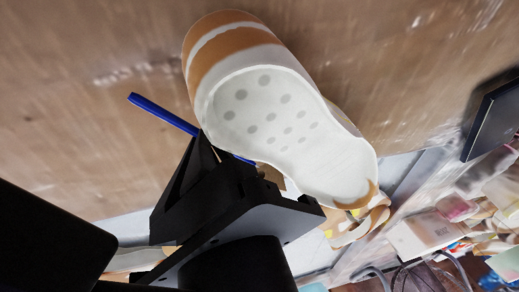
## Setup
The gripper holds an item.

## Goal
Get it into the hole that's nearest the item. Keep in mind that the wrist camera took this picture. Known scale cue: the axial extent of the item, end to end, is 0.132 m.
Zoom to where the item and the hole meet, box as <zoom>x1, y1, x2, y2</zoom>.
<zoom>190, 110, 290, 210</zoom>
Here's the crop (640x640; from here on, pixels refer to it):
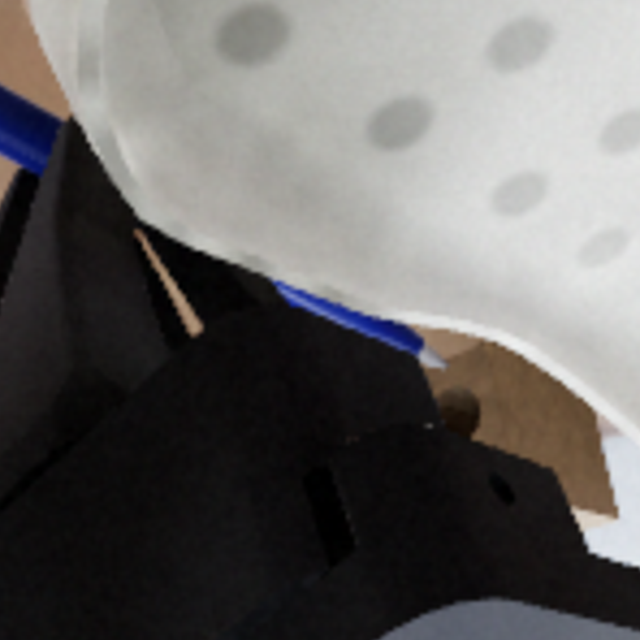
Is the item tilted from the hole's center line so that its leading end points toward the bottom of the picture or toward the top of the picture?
down
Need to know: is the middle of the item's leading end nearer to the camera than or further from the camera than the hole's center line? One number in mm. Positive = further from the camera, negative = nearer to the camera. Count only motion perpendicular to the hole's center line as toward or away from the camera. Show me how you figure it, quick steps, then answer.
Leading end at (445, 365), hole at (454, 415)
Gap along the axis ≈ 2.3 mm
Pushed straight in, it lands at (452, 368)
Its miss has a component of 17.0 px further from the camera
Scale that way ≈ 4.99 px/mm
Offset = 17.0 / 4.99 = 3.4 mm
So: +3.4
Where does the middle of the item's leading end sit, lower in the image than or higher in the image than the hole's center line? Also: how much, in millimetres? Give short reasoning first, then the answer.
Leading end at (445, 365), hole at (454, 415)
Gap along the axis ≈ 2.3 mm
Pushed straight in, it lands at (452, 368)
Its miss has a component of 44.2 px toward the top of the picture
Scale that way ≈ 6.07 px/mm
Offset = 44.2 / 6.07 = 7.3 mm
So: higher, 7.3 mm
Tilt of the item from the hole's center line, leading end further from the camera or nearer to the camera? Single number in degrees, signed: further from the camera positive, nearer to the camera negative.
-14
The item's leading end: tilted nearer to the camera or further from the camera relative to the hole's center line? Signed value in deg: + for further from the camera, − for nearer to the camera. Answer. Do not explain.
-14
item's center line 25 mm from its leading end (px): (337, 306)
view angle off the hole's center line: 34°
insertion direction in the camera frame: [0.54, 0.28, 0.79]
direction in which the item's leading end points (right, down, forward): [0.67, 0.43, 0.61]
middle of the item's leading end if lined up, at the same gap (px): (447, 413)
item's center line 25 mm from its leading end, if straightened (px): (356, 332)
